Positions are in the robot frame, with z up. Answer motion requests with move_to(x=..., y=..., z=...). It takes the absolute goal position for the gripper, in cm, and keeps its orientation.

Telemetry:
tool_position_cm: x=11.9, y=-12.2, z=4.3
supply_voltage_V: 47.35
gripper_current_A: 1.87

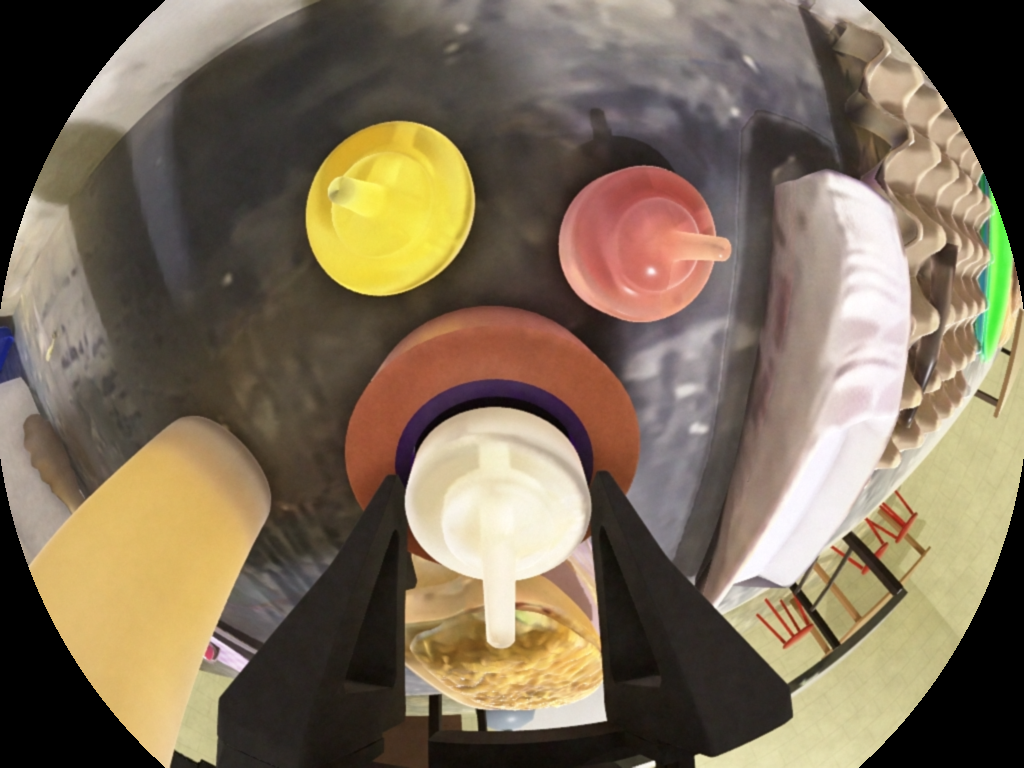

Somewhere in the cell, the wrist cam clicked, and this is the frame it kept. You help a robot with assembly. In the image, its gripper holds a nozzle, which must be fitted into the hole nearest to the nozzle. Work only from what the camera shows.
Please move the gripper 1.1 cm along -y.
move_to(x=11.9, y=-13.3, z=4.3)
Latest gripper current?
1.87 A
